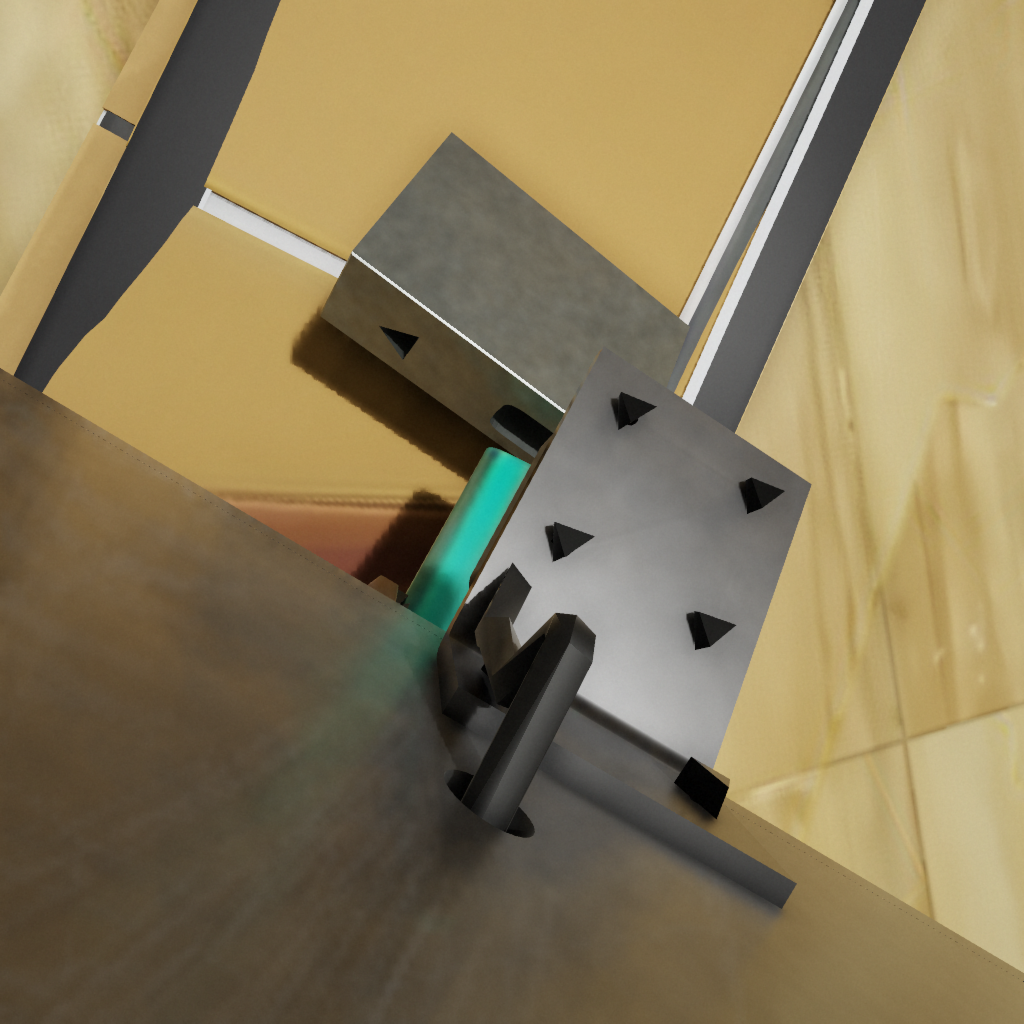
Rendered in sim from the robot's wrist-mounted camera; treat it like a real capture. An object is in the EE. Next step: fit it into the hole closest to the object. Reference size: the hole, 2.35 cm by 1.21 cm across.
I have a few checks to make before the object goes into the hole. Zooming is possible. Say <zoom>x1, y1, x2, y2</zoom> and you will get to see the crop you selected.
<zoom>360, 370, 710, 720</zoom>
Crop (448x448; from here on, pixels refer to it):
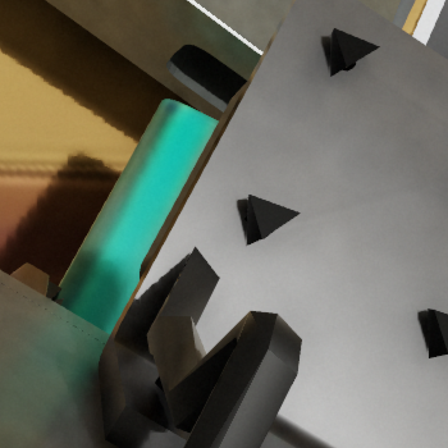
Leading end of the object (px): (213, 130)
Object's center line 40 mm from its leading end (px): (127, 301)
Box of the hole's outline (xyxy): [166, 45, 280, 129]
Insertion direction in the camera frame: [0.37, -0.75, 0.55]
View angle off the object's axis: 53°

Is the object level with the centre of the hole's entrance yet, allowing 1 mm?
No
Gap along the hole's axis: 9.6 mm
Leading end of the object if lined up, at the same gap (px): (205, 124)
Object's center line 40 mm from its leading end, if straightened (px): (128, 302)
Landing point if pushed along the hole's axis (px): (230, 95)

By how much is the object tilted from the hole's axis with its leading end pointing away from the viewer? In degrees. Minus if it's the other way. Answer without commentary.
1

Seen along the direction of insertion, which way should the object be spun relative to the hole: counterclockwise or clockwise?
It should be spun clockwise.

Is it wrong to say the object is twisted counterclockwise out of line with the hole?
No

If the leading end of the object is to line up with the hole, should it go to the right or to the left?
Left
